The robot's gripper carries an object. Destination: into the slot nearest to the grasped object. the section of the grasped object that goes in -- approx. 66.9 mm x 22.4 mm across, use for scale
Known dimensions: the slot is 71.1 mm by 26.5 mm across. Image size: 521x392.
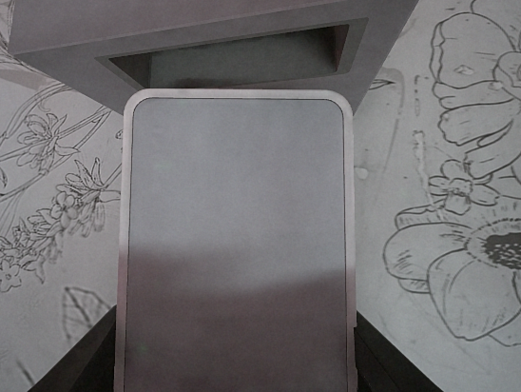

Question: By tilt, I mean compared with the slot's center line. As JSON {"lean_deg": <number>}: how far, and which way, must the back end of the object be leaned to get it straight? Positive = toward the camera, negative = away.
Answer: {"lean_deg": 5.5}
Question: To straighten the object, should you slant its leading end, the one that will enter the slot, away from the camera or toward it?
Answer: away
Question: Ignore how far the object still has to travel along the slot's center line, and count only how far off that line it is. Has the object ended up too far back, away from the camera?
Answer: Yes
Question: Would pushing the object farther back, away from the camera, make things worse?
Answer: Yes
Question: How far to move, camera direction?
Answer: 2 mm toward the camera.
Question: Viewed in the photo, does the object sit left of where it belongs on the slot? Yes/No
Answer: No
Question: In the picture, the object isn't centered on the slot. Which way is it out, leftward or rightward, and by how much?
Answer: Rightward, 4 mm
